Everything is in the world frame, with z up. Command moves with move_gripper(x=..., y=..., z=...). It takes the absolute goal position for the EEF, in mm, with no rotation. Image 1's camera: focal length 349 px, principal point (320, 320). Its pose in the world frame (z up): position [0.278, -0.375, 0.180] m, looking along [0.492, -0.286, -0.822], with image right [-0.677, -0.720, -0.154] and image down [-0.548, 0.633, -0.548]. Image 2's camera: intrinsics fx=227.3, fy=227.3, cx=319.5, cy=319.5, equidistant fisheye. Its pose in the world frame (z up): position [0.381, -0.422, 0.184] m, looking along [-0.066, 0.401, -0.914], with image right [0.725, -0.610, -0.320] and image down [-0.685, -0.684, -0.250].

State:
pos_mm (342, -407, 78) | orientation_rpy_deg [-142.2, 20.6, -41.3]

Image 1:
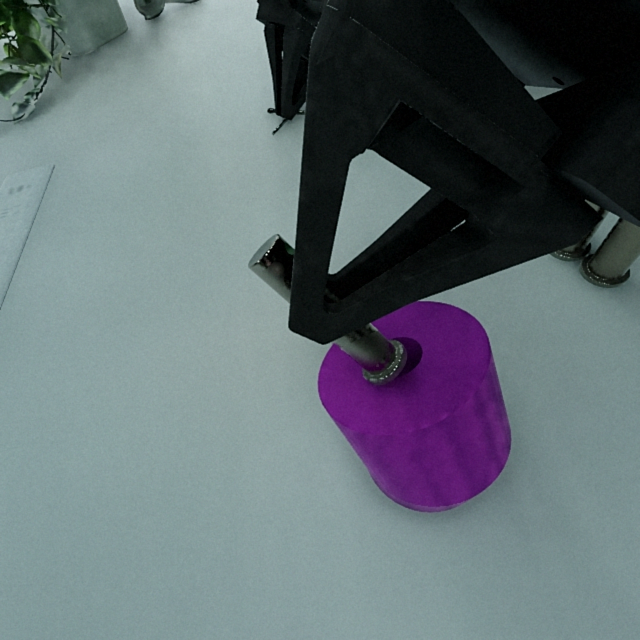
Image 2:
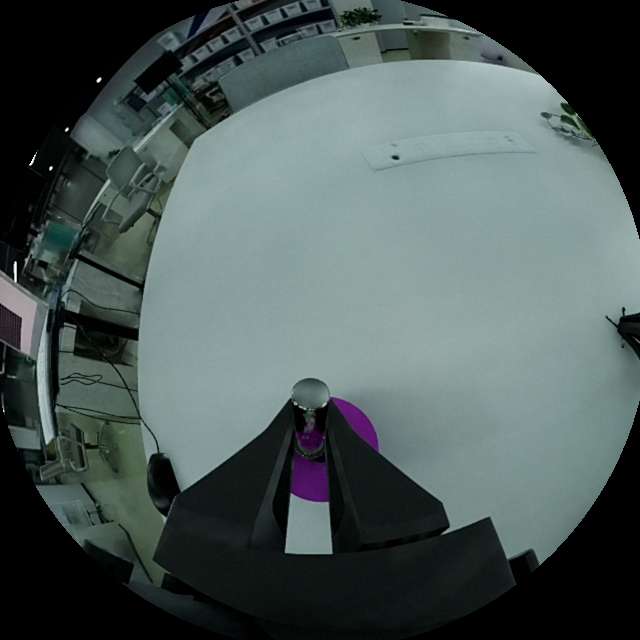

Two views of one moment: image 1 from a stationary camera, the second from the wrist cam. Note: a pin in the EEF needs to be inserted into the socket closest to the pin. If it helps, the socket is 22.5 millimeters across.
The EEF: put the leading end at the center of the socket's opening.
move_gripper(x=344, y=-414, z=72)
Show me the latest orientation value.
[-142.2, 20.6, -41.3]
